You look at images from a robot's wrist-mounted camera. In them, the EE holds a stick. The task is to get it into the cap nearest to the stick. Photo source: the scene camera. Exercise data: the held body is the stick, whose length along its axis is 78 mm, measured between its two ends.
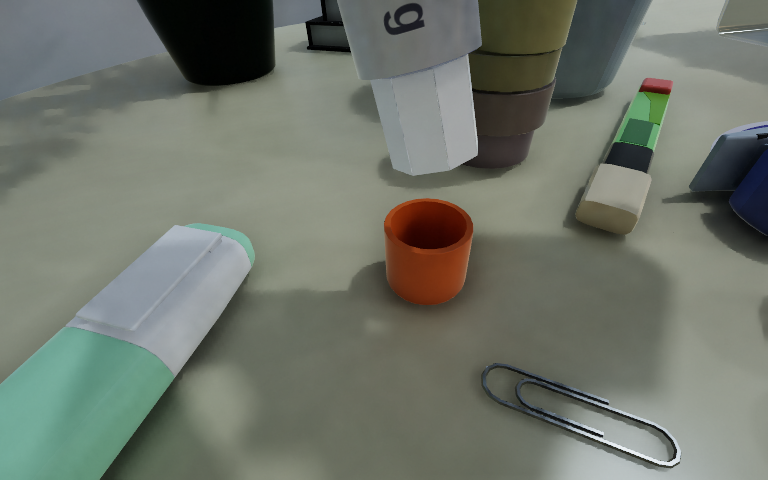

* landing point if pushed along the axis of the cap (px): (430, 236)

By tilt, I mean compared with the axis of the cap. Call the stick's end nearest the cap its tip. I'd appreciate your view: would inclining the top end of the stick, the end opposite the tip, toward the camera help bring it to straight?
Yes

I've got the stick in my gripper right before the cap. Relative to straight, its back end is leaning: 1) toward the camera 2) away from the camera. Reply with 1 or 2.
2
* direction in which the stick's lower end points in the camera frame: [0.25, 0.80, 0.54]
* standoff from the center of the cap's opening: 20.5 mm

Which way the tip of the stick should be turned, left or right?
It should be turned to the left.

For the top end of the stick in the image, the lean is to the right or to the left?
left
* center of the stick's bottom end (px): (435, 155)

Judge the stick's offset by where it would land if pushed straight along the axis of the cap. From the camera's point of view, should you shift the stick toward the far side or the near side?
The far side
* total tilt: 14°
